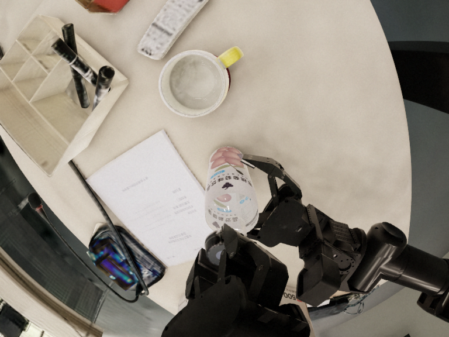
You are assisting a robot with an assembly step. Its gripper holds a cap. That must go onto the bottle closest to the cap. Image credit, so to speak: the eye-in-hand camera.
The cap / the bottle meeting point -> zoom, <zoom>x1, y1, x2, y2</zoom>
<zoom>170, 170, 270, 270</zoom>
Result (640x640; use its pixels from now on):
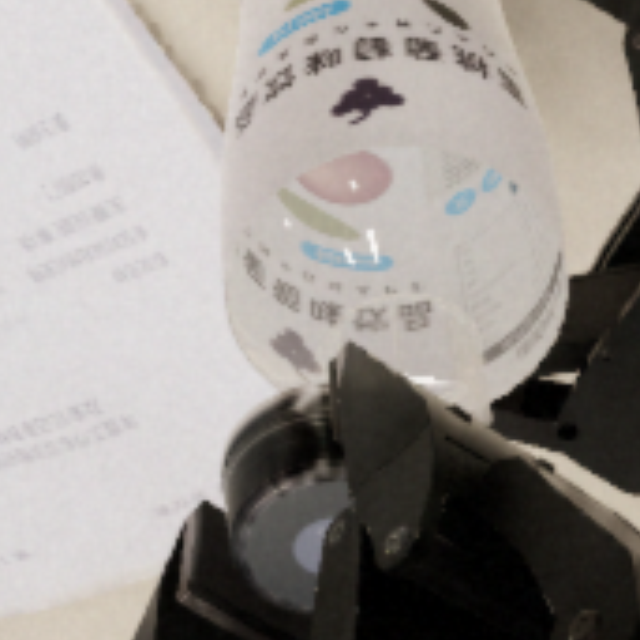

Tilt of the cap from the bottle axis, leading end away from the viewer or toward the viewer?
Away

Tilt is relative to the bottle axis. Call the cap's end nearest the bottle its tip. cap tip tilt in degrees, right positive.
-4.4

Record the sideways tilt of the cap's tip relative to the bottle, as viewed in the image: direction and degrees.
Left, 4.4°
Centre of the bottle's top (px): (411, 433)
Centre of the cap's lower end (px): (322, 463)
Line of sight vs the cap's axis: 38.6 degrees
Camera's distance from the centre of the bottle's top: 22.6 cm
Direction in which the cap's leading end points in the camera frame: [-0.10, -0.32, 0.94]
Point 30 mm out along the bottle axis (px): (424, 574)
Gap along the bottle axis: 0.0063 m
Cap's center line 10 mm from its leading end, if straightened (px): (323, 509)
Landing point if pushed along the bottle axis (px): (321, 435)
